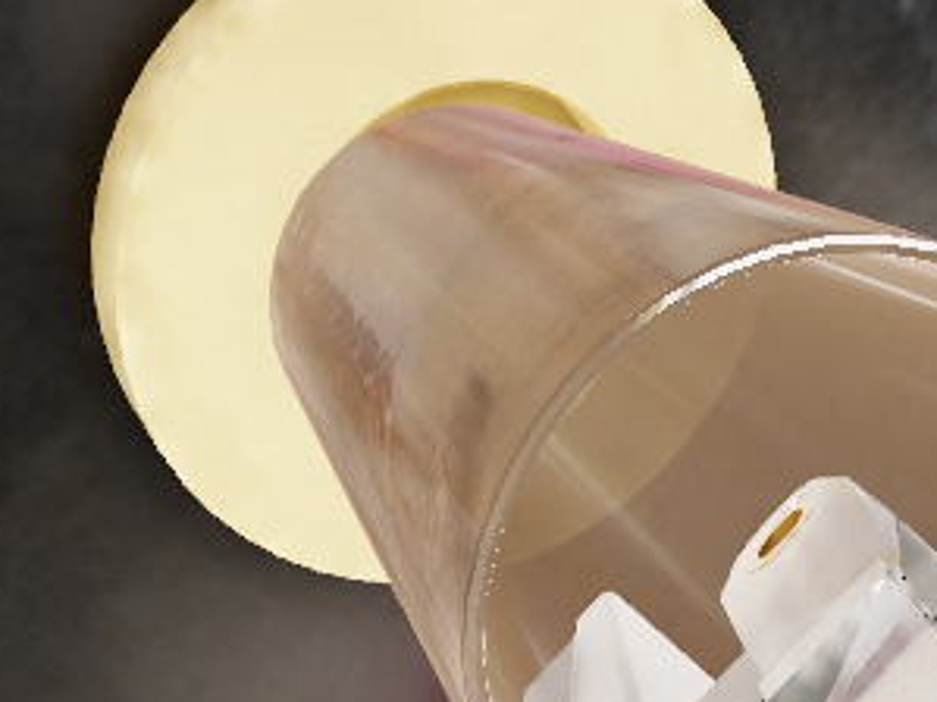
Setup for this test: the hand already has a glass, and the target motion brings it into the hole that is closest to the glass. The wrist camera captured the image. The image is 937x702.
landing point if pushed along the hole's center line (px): (437,275)
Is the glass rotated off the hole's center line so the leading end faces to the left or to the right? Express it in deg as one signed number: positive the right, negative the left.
+5
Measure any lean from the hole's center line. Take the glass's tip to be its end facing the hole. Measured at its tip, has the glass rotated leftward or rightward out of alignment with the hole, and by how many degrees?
Rightward, 5°
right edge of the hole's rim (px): (641,237)
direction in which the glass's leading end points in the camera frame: [-0.36, -0.27, 0.89]
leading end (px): (448,285)
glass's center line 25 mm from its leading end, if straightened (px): (520,347)
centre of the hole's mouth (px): (472,265)
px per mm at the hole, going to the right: 6.6
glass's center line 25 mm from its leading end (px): (505,333)
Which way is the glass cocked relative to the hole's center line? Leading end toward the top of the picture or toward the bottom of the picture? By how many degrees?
5 degrees down
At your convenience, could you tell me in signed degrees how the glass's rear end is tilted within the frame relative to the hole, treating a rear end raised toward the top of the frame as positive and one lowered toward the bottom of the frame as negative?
+5°
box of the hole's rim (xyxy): [289, 79, 640, 439]
